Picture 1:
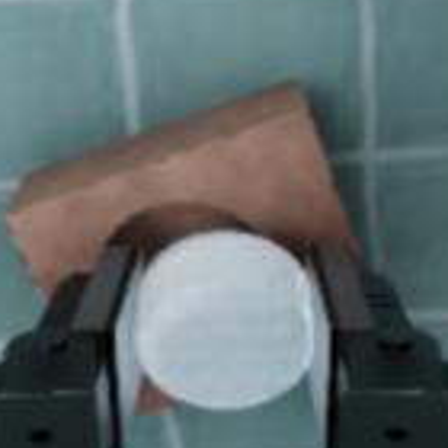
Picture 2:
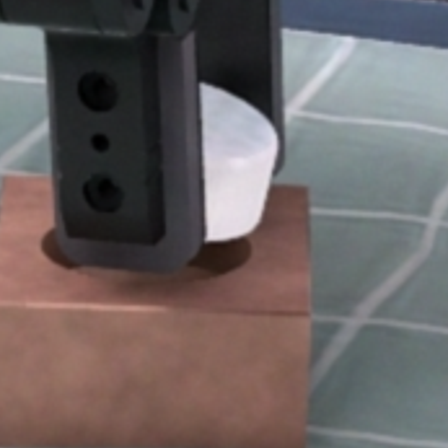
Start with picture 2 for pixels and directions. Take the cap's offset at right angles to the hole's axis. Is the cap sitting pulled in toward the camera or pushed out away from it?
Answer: Pushed out away from the camera, 6.6 mm.
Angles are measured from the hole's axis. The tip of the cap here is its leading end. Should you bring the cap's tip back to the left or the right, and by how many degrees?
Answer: The right, 12°
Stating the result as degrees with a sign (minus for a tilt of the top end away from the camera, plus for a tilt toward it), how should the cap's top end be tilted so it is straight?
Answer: -6°
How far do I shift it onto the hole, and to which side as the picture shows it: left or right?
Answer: 2.5 mm to the left
